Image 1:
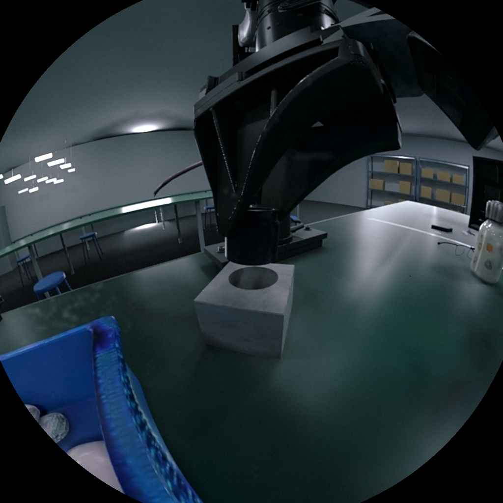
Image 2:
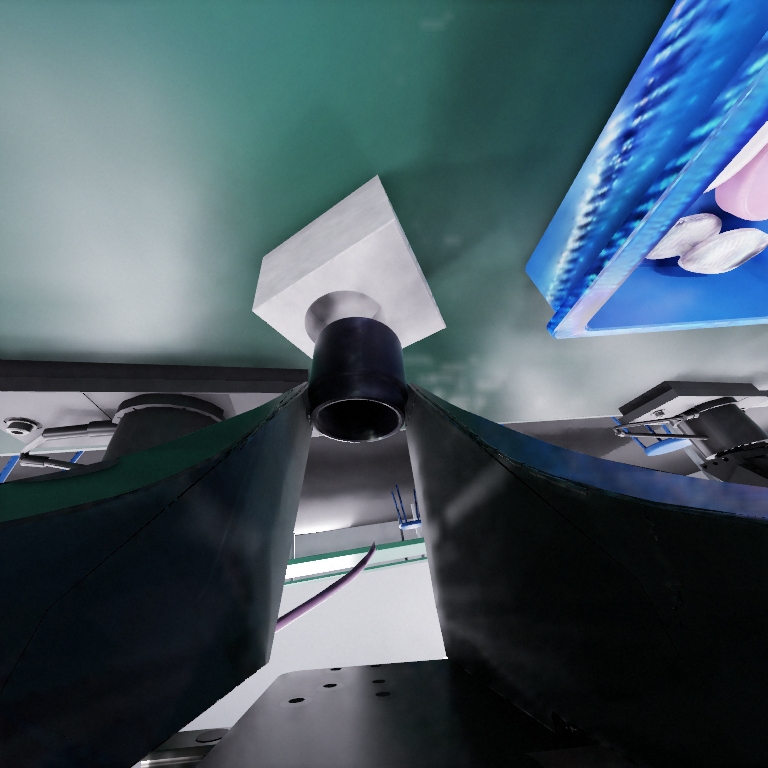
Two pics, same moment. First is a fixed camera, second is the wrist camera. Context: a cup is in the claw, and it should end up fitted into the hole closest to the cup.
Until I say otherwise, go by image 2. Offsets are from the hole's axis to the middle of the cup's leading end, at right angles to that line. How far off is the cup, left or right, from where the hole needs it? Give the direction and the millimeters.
4 mm right

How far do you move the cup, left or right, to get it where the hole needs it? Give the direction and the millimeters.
4 mm left

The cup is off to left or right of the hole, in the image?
Right

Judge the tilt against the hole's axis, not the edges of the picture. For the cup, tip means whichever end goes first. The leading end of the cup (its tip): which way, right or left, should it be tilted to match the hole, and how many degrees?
Left, 6°

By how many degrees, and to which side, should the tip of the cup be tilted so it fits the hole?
6° to the left

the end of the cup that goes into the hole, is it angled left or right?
right

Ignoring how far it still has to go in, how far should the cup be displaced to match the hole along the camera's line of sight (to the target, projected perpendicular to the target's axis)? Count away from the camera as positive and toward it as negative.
+3 mm

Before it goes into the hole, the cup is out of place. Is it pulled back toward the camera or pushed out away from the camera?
Pulled back

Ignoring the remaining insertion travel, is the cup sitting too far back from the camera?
No.
